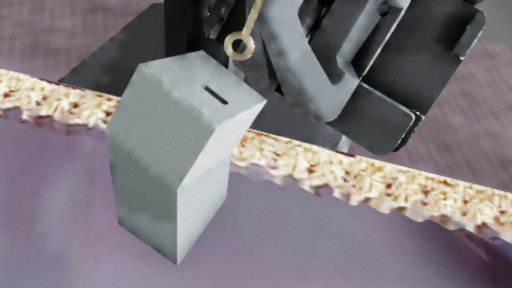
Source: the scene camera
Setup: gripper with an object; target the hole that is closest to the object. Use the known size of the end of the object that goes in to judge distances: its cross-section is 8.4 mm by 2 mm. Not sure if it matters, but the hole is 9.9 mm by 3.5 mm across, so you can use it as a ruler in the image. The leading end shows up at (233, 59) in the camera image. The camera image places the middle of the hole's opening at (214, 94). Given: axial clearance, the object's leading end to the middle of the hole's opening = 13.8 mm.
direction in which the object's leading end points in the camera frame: [-0.42, 0.76, 0.50]
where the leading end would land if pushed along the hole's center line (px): (209, 98)
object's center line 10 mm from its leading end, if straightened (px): (251, 28)

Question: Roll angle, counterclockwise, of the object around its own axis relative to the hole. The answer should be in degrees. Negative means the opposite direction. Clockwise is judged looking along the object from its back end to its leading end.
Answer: 23

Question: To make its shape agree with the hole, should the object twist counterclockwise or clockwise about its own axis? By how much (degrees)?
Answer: 23 degrees clockwise

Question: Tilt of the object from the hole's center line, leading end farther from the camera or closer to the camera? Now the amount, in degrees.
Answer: 5 degrees farther

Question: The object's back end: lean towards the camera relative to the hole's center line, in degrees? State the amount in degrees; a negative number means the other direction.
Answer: 5

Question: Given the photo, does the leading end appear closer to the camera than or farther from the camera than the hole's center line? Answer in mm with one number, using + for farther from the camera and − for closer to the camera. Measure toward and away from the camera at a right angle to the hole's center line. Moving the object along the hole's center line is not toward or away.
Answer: -4

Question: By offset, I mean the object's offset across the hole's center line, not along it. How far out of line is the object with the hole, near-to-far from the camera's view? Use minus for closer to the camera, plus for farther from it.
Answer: -4 mm

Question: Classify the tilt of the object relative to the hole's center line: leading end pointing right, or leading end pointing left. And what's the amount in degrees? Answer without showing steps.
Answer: 6 degrees right

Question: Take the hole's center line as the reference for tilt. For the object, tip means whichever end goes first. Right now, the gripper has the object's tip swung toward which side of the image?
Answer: Right
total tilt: 8 degrees
